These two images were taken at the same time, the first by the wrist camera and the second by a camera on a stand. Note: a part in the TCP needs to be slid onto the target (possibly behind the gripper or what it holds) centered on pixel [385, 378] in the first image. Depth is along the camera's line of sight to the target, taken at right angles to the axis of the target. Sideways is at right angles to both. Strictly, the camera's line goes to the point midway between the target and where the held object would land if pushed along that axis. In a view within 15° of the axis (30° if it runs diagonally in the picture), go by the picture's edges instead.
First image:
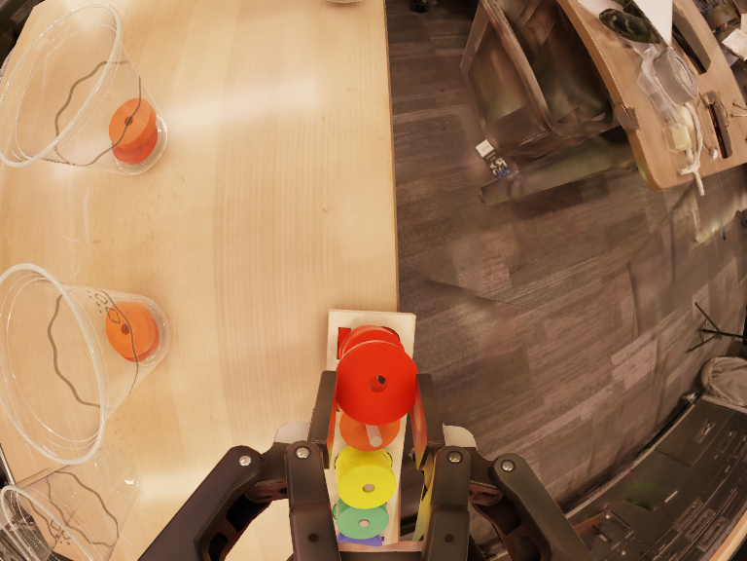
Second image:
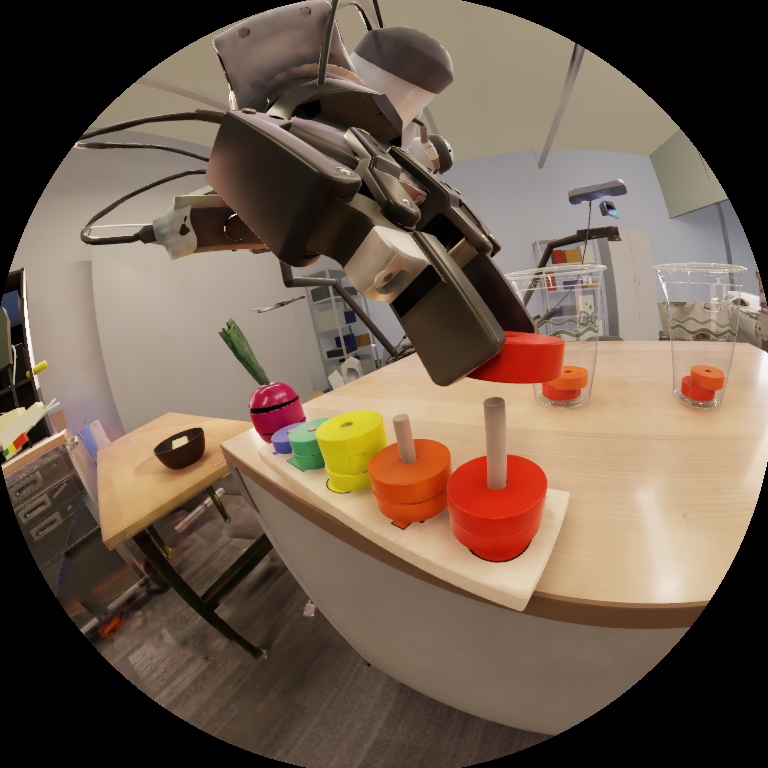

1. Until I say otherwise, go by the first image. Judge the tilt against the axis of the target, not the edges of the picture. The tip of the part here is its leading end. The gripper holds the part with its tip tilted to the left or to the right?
The tip is tilted to the right.
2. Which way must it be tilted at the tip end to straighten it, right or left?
left
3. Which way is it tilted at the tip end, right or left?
right
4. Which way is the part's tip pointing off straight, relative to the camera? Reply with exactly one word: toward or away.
away
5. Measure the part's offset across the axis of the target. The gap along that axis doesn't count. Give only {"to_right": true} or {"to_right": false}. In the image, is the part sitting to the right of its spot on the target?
{"to_right": false}
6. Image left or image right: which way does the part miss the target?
Image left
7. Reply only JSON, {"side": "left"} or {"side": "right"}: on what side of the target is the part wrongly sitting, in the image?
{"side": "left"}
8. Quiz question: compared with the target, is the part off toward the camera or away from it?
Toward it
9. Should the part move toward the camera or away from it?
away
